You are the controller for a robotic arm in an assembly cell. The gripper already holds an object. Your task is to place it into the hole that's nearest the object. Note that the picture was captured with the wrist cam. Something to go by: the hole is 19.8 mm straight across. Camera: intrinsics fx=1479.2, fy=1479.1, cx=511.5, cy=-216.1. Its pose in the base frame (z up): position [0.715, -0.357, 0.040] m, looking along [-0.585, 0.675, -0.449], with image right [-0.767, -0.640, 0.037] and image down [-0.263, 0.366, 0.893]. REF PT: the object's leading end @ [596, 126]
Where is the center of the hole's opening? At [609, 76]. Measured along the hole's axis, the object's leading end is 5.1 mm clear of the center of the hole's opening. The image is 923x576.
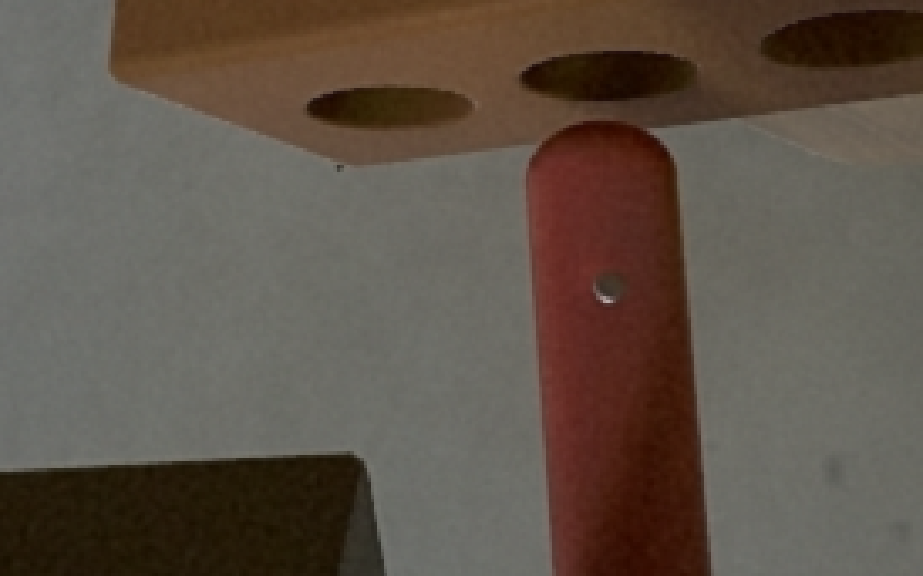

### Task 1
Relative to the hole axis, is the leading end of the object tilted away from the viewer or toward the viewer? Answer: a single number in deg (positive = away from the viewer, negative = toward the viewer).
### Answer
+1

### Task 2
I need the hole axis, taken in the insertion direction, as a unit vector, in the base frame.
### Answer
[0.00, 0.00, -1.00]

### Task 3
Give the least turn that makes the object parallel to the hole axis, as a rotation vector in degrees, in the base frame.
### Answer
[-2, 0, 0]

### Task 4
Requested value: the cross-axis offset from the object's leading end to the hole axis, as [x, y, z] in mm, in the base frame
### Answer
[-0.1, -2.4, 0.0]

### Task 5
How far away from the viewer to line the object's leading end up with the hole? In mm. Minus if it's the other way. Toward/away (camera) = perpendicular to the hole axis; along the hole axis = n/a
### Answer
-2
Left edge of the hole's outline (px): [519, 81]
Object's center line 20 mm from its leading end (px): [611, 314]
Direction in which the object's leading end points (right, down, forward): [-0.05, -0.88, 0.47]
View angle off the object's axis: 75°
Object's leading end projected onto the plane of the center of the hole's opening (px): [594, 81]
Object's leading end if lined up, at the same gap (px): [612, 121]
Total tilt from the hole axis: 2°
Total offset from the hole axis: 2 mm
